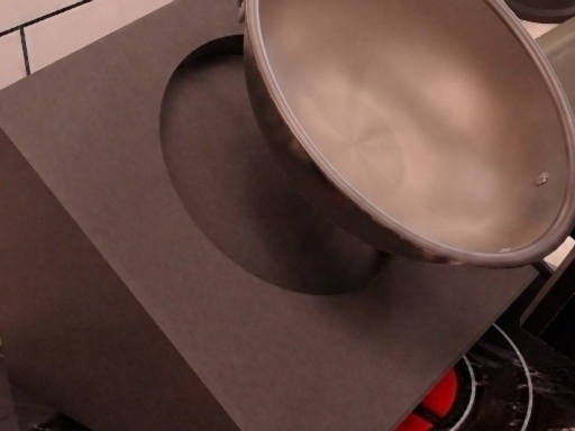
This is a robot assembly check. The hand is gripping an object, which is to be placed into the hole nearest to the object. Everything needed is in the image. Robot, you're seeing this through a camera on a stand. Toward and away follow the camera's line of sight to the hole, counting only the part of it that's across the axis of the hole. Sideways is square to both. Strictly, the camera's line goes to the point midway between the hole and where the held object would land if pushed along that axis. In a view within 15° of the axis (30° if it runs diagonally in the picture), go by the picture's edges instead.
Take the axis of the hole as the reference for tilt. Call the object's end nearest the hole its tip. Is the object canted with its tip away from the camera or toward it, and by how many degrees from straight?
Tip toward the camera, 5°
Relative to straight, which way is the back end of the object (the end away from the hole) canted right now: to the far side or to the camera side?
Far side
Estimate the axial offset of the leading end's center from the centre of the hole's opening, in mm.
20.0
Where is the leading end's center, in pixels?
[350, 145]
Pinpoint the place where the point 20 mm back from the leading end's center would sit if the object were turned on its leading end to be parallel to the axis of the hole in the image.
[397, 106]
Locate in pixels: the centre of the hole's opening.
[292, 159]
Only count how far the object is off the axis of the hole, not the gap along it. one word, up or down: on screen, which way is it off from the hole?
down
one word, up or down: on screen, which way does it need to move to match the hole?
up
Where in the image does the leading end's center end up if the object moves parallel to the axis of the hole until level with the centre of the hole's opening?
[309, 181]
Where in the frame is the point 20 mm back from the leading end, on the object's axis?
[399, 102]
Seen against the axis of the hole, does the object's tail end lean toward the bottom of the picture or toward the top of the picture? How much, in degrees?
1 degree up
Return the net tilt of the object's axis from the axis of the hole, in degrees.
5
